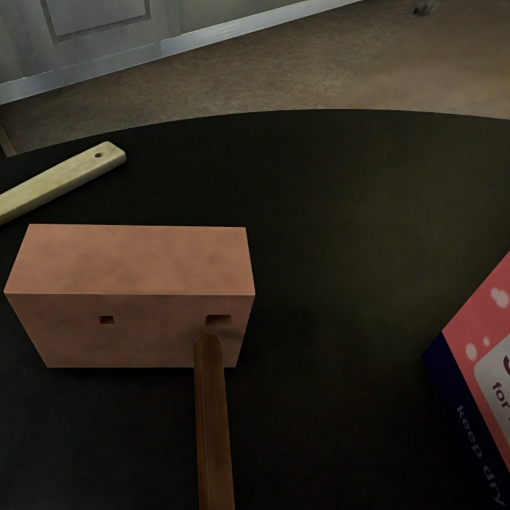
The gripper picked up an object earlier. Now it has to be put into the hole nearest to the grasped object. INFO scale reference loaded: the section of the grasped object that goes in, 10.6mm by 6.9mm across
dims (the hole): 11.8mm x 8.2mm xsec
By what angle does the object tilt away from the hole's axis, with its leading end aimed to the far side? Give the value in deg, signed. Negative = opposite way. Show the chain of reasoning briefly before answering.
Leading end at (206, 336)
50 mm back along its center line: (213, 473)
If it were straight, that would be at (212, 470)
The difference has a component of 3.4 px to the far side
At about 0.71 px/mm, that's 3.4 / 0.71 = 4.8 mm
Its tail end leans asin(4.8 / 50) = 6° that way, so its leading end points to the near side
Answer: -6
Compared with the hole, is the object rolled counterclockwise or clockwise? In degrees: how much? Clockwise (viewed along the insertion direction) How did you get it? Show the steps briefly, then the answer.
Across its leading end, its midline runs from (197, 334) to (215, 337)
Matched to the hole, that would run from (197, 336) to (216, 336)
So it's rolled about 22° clockwise
Answer: 22 degrees clockwise
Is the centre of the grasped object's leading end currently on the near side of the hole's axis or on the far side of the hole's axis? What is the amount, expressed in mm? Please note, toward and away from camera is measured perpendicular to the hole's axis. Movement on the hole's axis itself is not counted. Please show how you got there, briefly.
Leading end at (206, 336), hole at (219, 320)
Gap along the axis ≈ 3.7 mm
Pushed straight in, it lands at (206, 328)
Its miss has a component of 7.5 px to the far side
Scale that way ≈ 1.29 px/mm
Offset = 7.5 / 1.29 = 5.8 mm
Answer: 5.8 mm to the far side
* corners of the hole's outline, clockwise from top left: (205, 314), (235, 314), (233, 325), (204, 325)
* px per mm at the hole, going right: 2.5
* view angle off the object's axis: 65 degrees
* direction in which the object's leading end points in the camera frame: [-0.03, -0.82, 0.57]
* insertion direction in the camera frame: [-0.02, -0.76, 0.64]
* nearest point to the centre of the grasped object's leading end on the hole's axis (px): (220, 328)
